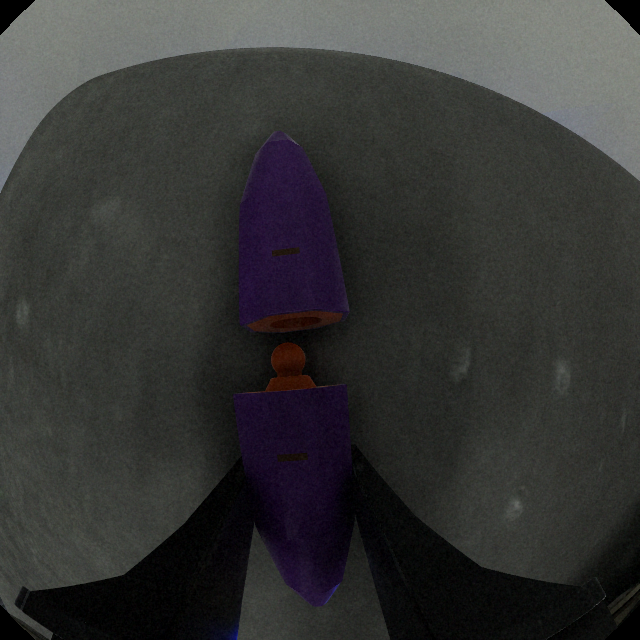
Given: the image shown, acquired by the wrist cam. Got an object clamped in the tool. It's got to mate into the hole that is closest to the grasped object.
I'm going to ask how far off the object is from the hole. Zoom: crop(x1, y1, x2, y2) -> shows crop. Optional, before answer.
crop(200, 290, 380, 470)
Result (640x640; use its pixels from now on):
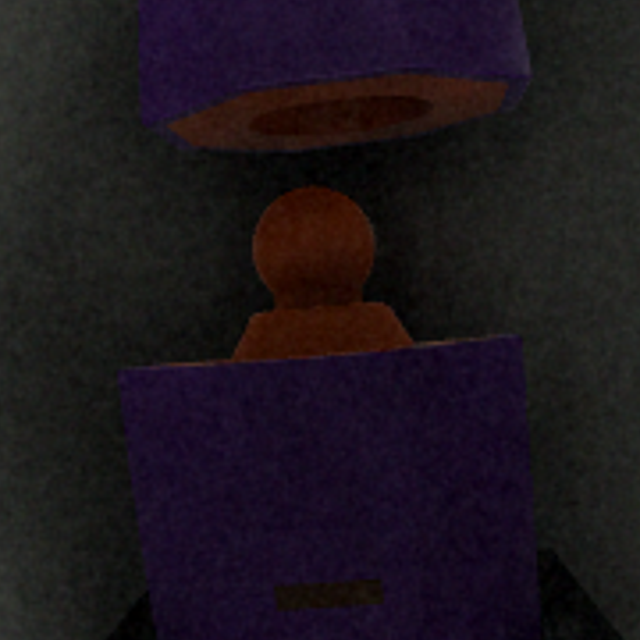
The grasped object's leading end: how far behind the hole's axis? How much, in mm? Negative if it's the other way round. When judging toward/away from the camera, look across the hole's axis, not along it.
0
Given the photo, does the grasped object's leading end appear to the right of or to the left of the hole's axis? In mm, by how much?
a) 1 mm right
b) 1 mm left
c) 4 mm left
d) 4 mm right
c
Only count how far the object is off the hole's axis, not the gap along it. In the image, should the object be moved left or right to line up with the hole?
Right
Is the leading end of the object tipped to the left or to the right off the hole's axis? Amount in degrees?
1° right
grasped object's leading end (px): (308, 187)
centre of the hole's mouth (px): (340, 116)
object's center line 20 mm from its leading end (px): (328, 409)
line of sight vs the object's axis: 82°
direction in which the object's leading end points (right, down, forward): [-0.10, -0.97, 0.21]
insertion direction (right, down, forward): [-0.12, -0.98, 0.17]
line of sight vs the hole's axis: 80°
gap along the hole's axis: 6 mm
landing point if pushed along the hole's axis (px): (301, 120)
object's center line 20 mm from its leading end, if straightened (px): (334, 408)
